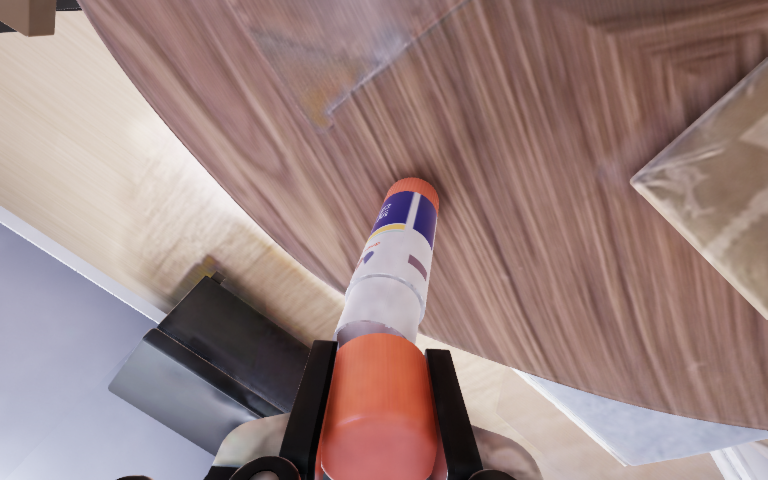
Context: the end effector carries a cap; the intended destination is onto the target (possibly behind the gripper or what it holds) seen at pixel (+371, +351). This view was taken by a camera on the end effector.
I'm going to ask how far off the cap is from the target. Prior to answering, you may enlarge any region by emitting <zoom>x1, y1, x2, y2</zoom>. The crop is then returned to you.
<zoom>290, 210, 560, 480</zoom>
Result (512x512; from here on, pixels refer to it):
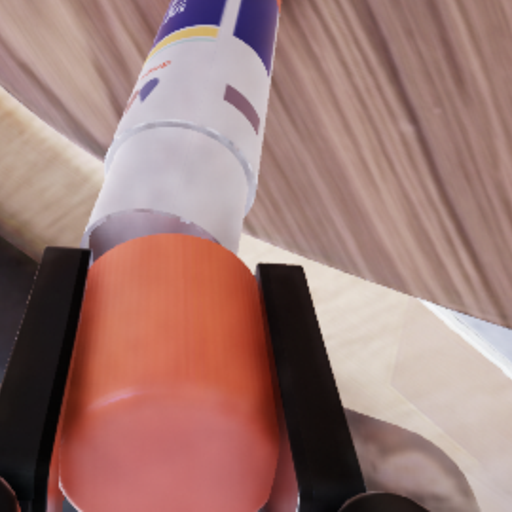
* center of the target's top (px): [155, 267]
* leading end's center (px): [169, 305]
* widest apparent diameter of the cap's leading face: 184 px
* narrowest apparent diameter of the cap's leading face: 139 px
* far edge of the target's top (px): [143, 316]
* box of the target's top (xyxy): [79, 208, 233, 320]
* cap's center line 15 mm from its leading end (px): [169, 394]
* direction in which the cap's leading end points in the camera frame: [-0.01, -0.42, 0.91]
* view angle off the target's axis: 50.0 deg
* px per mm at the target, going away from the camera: 4.5
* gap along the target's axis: 5 mm
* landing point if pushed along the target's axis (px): [175, 280]
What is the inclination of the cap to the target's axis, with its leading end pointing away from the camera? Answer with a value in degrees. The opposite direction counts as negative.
+9.0
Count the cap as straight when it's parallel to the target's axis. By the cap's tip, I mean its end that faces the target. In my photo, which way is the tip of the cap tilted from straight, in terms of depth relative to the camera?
Away from the camera
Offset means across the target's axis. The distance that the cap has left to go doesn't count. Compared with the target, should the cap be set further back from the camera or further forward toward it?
Further forward
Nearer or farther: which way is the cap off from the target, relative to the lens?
Farther
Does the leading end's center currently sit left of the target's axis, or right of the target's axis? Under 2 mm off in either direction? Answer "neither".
right
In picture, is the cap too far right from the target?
Yes
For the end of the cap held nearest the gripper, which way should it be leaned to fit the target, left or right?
left
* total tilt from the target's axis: 13.2 deg
